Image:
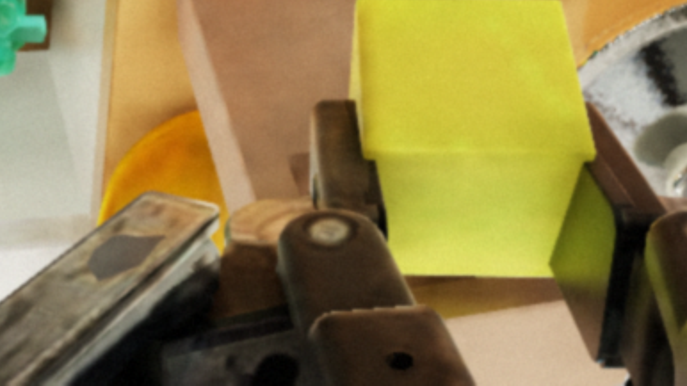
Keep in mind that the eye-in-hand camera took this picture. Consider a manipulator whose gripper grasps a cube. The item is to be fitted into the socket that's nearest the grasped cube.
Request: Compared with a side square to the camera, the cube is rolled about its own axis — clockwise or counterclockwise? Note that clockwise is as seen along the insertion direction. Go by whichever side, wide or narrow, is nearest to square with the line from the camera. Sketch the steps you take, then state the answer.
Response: Across its leading end, its midline runs from (348, 195) to (541, 199)
Square to the camera, that would run from (350, 178) to (541, 217)
So it's rolled about 13° counterclockwise
Final answer: counterclockwise
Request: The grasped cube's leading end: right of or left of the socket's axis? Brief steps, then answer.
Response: Leading end at (444, 197), socket at (411, 207)
Gap along the axis ≈ 7.8 mm
Pushed straight in, it lands at (439, 233)
Its miss has a component of 31.5 px right
Scale that way ≈ 6.29 px/mm
Offset = 31.5 / 6.29 = 5.0 mm
Final answer: right
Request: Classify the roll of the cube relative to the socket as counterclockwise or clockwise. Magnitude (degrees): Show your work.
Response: Across its leading end, its midline runs from (348, 195) to (541, 199)
Matched to the socket, that would run from (352, 214) to (534, 180)
So it's rolled about 14° clockwise
Final answer: 14° clockwise
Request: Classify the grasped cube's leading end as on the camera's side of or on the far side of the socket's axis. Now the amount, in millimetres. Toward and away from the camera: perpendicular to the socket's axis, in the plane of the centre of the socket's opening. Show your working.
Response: Leading end at (444, 197), socket at (411, 207)
Gap along the axis ≈ 7.8 mm
Pushed straight in, it lands at (439, 233)
Its miss has a component of 21.7 px towards the camera
Scale that way ≈ 4.26 px/mm
Offset = 21.7 / 4.26 = 5.1 mm
Final answer: 5.1 mm to the camera's side
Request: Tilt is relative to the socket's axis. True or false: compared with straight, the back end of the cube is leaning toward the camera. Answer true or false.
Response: true
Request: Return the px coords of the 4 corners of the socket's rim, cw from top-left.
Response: (284, 155), (472, 129), (552, 265), (338, 299)
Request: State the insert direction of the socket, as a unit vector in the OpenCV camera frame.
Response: [0.00, 0.81, 0.59]
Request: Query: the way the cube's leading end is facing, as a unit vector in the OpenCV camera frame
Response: [0.03, 0.68, 0.73]
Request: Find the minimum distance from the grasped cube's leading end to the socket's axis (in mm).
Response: 7.1
